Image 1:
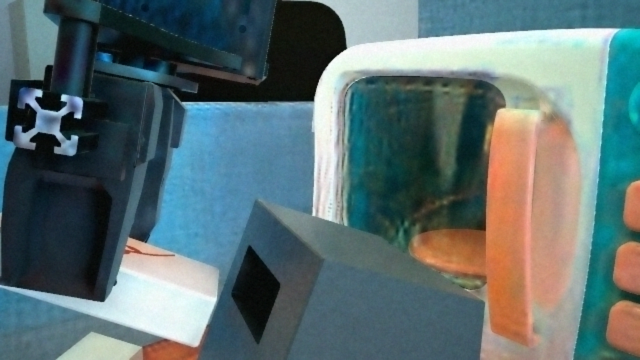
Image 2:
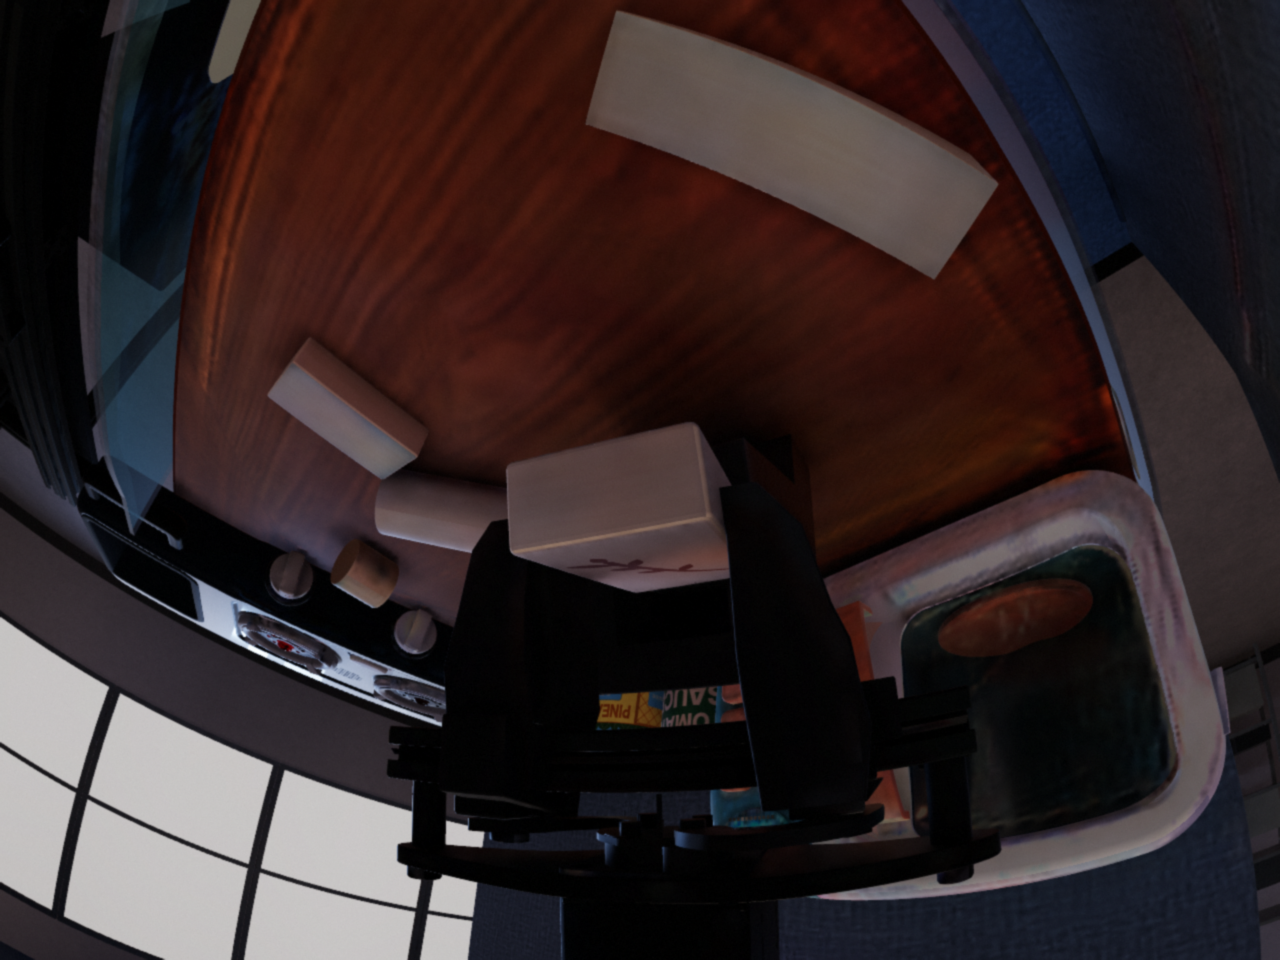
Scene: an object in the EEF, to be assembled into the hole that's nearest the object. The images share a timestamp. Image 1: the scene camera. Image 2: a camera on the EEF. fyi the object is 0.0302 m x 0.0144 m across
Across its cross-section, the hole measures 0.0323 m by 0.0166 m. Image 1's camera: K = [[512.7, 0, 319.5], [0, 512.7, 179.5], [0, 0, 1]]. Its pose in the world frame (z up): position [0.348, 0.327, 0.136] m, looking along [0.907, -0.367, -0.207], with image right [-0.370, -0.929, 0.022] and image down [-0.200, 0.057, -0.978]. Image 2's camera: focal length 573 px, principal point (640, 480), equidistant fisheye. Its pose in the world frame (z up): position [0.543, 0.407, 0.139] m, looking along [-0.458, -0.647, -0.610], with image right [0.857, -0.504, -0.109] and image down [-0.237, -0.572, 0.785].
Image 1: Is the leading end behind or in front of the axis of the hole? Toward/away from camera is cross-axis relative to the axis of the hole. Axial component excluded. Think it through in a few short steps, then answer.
Image 1: leading end at (210, 304), hole at (253, 289)
Image 2: leading end at (690, 554), hole at (668, 607)
Let g be the gap along the axis, d the offset away from image 1's camera, and s the offset downward in image 1
s ≈ 6.5 mm
In image 1 it looks 11.1 mm out along the axis: 0.93 g + 0.36 d - 0.01 s = 11.1
In image 2 it looks -3.4 mm out along the axis: 0.47 g - 0.72 d + 0.5 s = -3.4
Solving: g = 6.7 mm, d = 13.6 mm
=> Behind
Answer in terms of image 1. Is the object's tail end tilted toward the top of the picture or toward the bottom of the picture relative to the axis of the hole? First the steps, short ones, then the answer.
Leading end at (210, 304)
20 mm back along its center line: (142, 282)
If it were straight, that would be at (140, 290)
The difference has a component of 8.1 px toward the top of the picture
At about 3.74 px/mm, that's 8.1 / 3.74 = 2.2 mm
Its tail end leans asin(2.2 / 20) = 6° that way, so its leading end points toward the bottom of the picture
=> Up
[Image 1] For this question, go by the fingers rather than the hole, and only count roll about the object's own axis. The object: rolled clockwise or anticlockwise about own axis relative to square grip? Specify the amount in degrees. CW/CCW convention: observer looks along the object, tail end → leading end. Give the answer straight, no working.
1° anticlockwise
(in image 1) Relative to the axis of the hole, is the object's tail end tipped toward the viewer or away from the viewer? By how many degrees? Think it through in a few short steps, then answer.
If it were straight, the object would be seen about 73° from end-on
It's seen about 85° from end-on
Its tail end leans 85 - 73 = 12° away from the viewer, so its leading end points toward the viewer
=> 12° away
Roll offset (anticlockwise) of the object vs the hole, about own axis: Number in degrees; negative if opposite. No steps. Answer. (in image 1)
+1
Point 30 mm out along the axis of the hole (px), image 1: (144, 265)
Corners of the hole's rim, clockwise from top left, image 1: (249, 243), (281, 284), (258, 346), (230, 294)
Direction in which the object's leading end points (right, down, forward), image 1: [0.91, 0.36, 0.20]
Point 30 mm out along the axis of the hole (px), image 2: (600, 597)
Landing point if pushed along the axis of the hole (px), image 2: (702, 558)
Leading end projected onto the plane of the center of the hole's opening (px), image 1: (231, 309)
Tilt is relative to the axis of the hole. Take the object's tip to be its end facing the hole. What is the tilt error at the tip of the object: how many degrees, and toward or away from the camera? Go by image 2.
13° away from the camera
